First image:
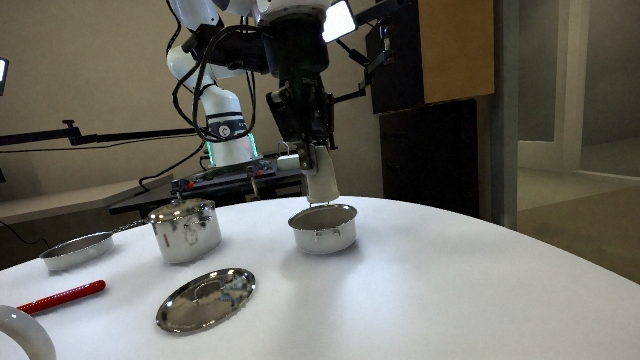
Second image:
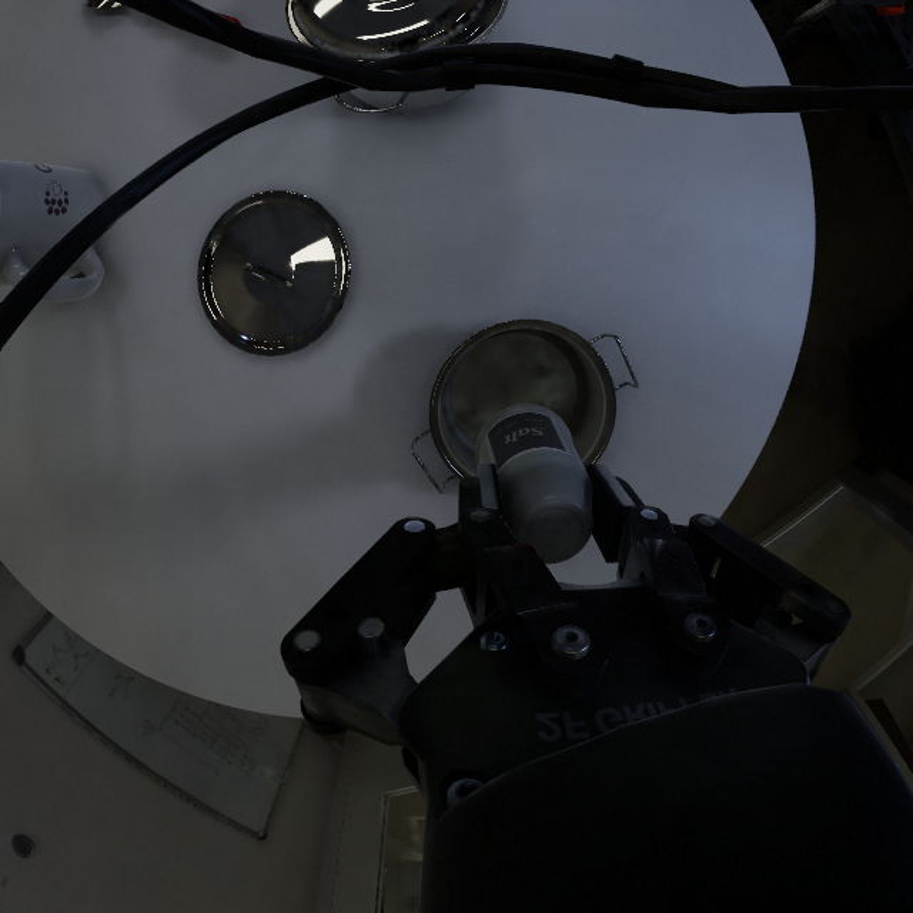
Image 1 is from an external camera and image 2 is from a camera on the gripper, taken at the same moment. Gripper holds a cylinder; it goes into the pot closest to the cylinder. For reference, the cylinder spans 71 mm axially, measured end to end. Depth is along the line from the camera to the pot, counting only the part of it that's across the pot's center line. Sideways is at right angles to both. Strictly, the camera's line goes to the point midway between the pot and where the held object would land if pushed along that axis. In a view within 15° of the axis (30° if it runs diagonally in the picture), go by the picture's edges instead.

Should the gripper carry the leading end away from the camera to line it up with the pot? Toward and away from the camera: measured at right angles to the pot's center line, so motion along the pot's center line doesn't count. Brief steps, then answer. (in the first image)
The first image: leading end at (323, 198), pot at (322, 215)
The second image: leading end at (523, 450), pot at (525, 415)
Let g be the gap along the axis, d the offset away from the first image's camera, and s the offset to the right in the first image
s ≈ 5.1 mm
In the first image it looks 23.1 mm out along the axis: 0.94 g + 0.34 d = 23.1
In the second image it looks -7.8 mm across the axis (right is positive): 1.0 d - 0.01 s = -7.8
Solving: g = 27.4 mm, d = -7.7 mm
Final answer: yes
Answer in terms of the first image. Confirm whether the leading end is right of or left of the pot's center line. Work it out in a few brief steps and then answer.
Leading end at (323, 198), pot at (322, 215)
Gap along the axis ≈ 27.3 mm
Pushed straight in, it lands at (326, 216)
Its miss has a component of 3.6 px right
Scale that way ≈ 0.7 px/mm
Offset = 3.6 / 0.7 = 5.1 mm
Final answer: right
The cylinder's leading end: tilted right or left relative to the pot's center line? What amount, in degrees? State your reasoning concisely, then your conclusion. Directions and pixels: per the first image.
Leading end at (323, 198)
50 mm back along its center line: (317, 162)
If it were straight, that would be at (317, 162)
The difference has a component of 0.0 px right
At about 0.75 px/mm, that's 0.0 / 0.75 = 0.0 mm
Its rear end leans asin(0.0 / 50) = 0° that way
Final answer: 0 degrees
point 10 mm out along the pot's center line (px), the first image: (321, 208)
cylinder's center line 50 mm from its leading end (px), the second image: (542, 502)
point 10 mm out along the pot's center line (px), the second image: (528, 421)
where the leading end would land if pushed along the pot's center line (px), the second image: (516, 430)
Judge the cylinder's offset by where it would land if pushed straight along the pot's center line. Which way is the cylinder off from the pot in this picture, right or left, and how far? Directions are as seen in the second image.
Left, 7.6 mm
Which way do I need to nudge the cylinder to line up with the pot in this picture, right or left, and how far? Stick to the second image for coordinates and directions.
Right, 7.6 mm
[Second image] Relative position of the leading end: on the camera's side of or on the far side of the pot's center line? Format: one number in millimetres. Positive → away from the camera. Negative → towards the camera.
5.4
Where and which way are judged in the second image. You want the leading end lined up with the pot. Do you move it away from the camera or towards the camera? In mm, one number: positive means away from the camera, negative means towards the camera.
-5.4
